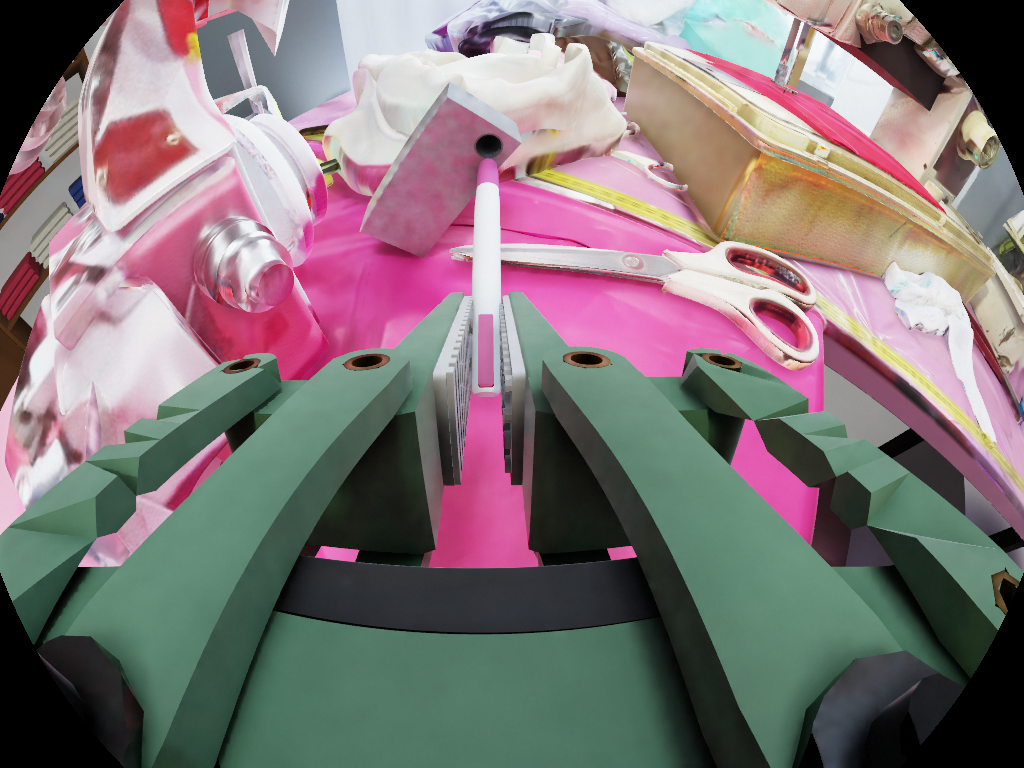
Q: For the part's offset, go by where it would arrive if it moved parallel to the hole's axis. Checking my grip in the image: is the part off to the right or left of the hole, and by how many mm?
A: Left, 0.9 mm
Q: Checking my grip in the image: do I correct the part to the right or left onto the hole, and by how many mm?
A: Right, 0.9 mm
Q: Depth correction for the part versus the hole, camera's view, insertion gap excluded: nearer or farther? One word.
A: nearer
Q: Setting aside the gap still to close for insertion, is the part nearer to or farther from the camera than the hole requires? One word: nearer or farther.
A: farther
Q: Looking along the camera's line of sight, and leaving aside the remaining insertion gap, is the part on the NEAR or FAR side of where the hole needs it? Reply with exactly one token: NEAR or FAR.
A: FAR
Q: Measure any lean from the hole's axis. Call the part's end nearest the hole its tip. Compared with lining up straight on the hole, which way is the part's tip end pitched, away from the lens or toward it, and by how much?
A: Toward the lens, 14°
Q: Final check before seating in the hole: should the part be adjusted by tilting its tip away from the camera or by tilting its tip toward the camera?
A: It should be adjusted by tilting its tip 14° away from the camera.
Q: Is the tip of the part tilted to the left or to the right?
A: The tip is tilted to the right.
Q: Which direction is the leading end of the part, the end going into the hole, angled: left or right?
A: right
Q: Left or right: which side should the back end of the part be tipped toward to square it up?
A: Right
